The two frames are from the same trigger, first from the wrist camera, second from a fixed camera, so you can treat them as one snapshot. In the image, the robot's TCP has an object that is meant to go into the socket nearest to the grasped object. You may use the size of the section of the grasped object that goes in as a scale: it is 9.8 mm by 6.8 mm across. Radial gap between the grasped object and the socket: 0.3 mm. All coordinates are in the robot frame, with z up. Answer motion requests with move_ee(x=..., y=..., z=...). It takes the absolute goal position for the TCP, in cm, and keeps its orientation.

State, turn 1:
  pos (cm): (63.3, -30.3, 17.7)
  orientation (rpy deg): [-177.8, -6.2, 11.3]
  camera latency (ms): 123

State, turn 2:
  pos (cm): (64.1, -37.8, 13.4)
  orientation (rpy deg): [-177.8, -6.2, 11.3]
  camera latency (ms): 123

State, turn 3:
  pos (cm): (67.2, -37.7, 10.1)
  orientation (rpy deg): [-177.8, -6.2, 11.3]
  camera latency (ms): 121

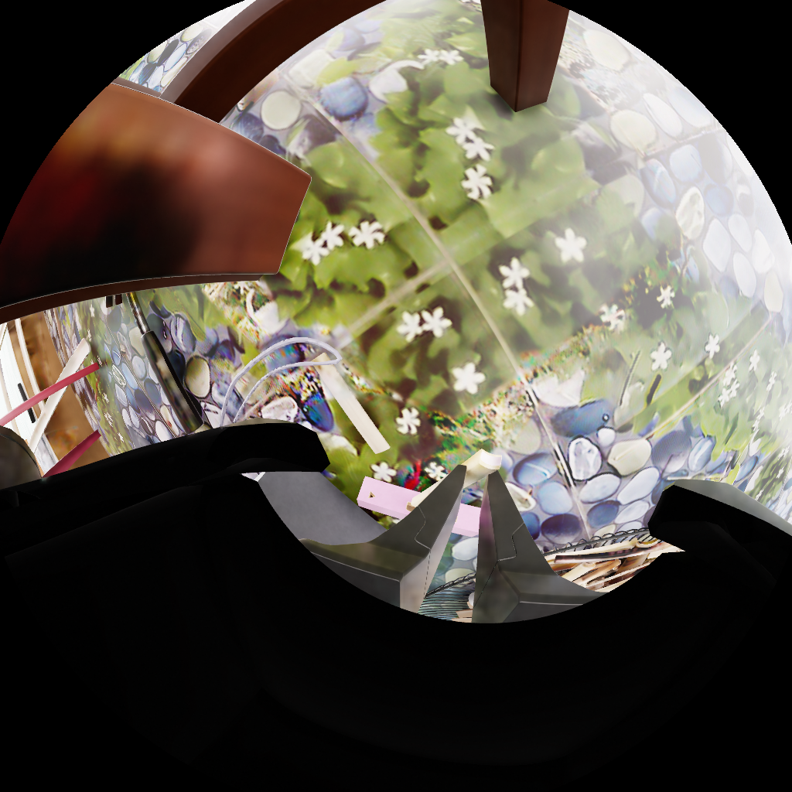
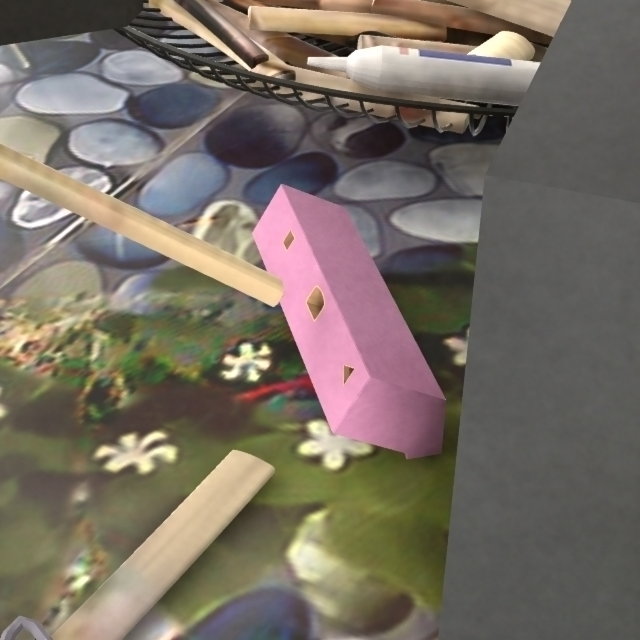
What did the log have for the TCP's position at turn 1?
(63.3, -30.3, 17.7)
